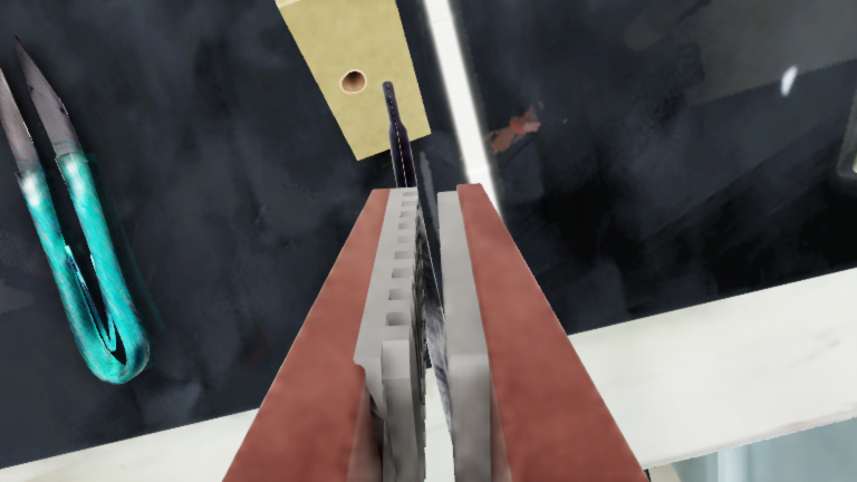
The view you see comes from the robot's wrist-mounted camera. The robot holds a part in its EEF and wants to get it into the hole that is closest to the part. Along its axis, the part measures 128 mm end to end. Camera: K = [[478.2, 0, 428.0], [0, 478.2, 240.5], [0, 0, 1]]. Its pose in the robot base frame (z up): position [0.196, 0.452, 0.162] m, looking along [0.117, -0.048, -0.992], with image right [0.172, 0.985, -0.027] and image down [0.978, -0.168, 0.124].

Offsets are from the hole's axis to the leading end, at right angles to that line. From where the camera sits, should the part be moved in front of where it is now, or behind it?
behind

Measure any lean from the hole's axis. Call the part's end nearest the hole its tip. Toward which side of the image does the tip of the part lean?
Right

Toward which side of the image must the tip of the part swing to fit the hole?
Left

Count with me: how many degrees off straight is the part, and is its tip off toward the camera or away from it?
16 degrees, toward the camera.

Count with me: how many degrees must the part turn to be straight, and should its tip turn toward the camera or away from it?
16 degrees, away from the camera.

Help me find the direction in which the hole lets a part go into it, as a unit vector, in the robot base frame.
[-0.80, -0.17, -0.57]

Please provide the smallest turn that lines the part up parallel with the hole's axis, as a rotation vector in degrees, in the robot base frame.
[-1, -16, 7]

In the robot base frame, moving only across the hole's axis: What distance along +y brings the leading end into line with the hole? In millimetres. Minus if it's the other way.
-5.6

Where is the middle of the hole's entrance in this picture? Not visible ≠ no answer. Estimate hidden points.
(353, 82)

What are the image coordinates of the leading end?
(386, 84)

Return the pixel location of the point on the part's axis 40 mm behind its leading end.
(434, 297)

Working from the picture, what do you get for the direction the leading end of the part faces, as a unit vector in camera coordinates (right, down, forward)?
[-0.22, -0.95, 0.22]

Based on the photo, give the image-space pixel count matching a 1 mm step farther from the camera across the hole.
3.8

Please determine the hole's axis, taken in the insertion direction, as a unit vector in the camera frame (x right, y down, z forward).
[-0.29, -0.83, 0.48]

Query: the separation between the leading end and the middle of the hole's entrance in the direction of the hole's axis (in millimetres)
13.6 mm

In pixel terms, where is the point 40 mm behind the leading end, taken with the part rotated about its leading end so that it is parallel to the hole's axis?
(457, 271)

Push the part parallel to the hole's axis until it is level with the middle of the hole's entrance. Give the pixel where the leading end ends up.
(369, 37)
